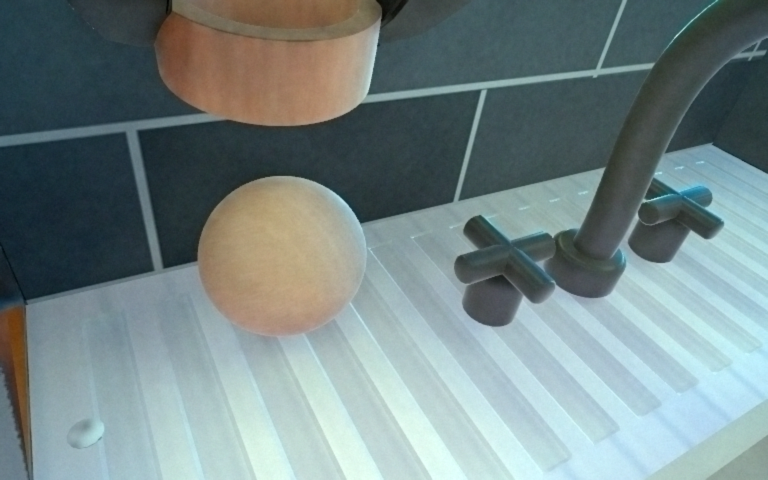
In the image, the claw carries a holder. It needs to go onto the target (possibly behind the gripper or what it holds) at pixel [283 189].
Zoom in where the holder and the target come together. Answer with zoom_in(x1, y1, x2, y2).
zoom_in(140, 0, 490, 350)
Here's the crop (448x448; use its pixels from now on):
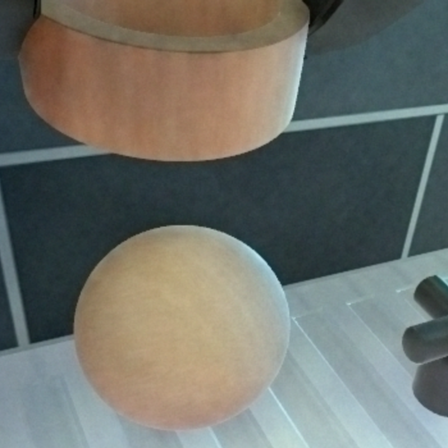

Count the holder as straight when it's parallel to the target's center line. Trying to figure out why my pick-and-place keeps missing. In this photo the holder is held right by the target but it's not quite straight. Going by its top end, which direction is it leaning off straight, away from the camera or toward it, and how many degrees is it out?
Toward the camera, 6.9°

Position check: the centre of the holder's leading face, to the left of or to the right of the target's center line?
left

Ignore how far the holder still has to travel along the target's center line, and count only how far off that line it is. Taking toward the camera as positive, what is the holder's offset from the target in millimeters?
-1.1 mm

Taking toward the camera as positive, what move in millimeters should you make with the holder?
1.1 mm

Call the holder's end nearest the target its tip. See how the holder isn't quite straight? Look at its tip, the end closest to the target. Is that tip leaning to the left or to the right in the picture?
Left

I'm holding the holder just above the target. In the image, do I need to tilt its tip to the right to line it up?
Yes

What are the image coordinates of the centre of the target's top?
(183,242)

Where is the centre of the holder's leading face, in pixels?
(165,87)

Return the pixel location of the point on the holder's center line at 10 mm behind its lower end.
(166,23)

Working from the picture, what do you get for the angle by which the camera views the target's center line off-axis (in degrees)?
56.5

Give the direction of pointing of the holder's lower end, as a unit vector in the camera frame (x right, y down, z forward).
[-0.17, 0.70, 0.70]

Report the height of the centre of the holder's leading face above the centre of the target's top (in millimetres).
28.1

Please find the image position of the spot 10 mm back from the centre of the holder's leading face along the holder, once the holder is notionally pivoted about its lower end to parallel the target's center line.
(164,20)
